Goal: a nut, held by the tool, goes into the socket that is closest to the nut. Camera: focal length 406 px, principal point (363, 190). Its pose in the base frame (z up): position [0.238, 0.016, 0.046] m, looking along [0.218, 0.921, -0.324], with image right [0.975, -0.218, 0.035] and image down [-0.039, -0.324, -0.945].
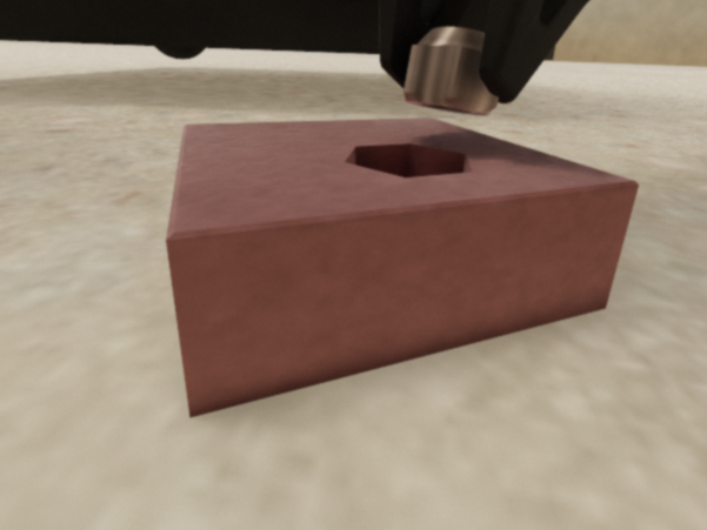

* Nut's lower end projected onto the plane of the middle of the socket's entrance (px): (442, 146)

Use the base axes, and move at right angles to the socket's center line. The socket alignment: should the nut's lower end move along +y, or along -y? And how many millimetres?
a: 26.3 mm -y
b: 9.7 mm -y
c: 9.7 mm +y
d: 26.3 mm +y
b

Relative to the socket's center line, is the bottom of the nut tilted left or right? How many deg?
Left, 6°

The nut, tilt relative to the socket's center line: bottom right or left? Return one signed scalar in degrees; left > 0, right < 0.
+6
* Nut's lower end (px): (446, 108)

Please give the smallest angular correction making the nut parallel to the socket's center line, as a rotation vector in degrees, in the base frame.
[7, -10, 0]

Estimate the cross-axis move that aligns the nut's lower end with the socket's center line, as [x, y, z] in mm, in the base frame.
[-11.3, -9.7, 0.0]

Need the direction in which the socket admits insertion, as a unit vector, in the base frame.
[0.00, 0.00, -1.00]
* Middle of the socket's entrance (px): (408, 157)

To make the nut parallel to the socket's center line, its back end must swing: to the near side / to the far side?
Near side
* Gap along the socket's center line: 8.4 mm

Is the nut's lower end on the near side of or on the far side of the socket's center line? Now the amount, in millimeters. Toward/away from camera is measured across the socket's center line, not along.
Far side, 13.2 mm

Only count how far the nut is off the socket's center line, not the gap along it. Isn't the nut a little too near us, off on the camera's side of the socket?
No
